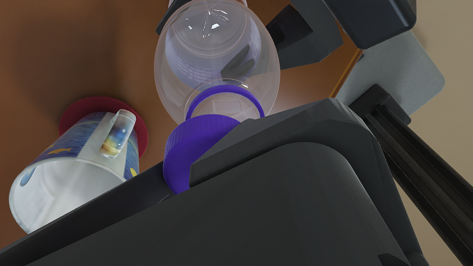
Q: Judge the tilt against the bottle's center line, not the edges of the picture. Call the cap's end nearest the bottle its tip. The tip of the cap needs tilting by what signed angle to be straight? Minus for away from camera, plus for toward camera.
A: -7°

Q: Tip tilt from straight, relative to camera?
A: 7° toward the camera.

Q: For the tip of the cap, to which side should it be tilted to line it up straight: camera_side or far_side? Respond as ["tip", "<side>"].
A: ["tip", "far_side"]

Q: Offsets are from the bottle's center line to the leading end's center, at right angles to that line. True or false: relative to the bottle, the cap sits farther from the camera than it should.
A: True

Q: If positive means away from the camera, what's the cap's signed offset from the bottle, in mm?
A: +1.5 mm

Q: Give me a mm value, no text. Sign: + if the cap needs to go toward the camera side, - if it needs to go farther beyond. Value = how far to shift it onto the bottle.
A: 1.5

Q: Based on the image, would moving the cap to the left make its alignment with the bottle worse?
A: Yes

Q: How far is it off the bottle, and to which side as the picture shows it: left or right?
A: 6.1 mm to the left

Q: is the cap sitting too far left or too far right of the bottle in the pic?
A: too far left
